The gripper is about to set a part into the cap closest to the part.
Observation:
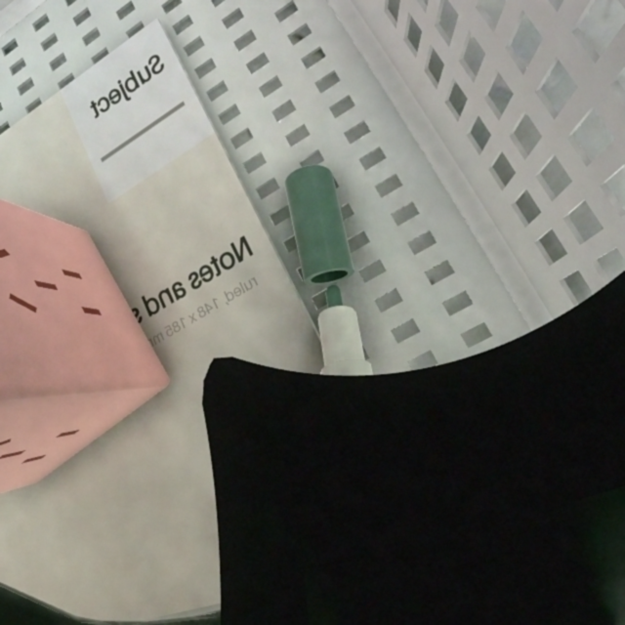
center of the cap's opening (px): (329, 276)
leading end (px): (332, 286)
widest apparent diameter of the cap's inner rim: 38 px
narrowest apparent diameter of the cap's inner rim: 10 px
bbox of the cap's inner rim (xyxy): [310, 270, 348, 282]
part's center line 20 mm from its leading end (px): (343, 357)
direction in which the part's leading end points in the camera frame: [-0.12, -0.88, 0.46]
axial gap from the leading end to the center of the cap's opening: 3.4 mm
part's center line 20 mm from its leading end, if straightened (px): (348, 361)
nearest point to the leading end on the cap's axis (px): (332, 288)
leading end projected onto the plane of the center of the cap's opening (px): (329, 274)
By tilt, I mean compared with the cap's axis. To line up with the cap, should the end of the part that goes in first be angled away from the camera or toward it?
toward
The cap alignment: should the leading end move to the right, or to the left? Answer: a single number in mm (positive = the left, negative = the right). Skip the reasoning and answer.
0.2
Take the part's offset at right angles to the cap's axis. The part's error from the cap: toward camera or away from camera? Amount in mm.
Toward camera, 2.3 mm.
